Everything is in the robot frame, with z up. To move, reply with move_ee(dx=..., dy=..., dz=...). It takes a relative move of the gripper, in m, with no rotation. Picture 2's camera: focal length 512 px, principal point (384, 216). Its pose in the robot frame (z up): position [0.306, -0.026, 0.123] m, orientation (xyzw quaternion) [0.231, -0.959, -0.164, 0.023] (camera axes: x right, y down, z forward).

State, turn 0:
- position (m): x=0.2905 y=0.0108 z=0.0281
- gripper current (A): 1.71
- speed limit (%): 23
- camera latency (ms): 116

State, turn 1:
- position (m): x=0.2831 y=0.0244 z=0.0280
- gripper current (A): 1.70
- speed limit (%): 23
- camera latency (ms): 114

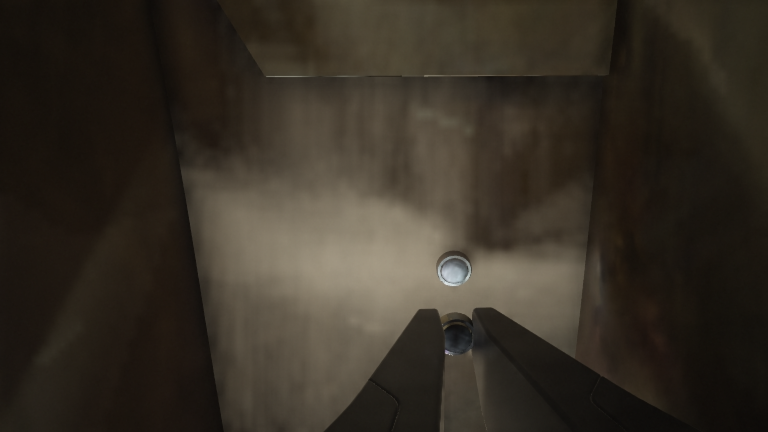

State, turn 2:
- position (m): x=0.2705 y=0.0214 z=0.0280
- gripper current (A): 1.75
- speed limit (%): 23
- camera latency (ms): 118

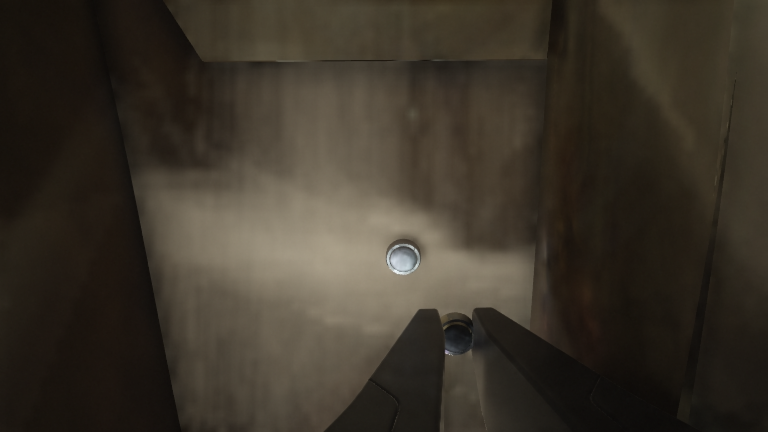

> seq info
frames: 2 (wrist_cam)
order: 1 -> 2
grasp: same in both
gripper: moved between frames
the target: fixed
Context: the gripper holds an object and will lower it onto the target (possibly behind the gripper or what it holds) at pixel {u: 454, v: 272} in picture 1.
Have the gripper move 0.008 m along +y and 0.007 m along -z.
move_ee(dx=0.0000, dy=0.0080, dz=-0.0070)
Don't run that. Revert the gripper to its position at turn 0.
move_ee(dx=0.0200, dy=-0.0106, dz=0.0001)
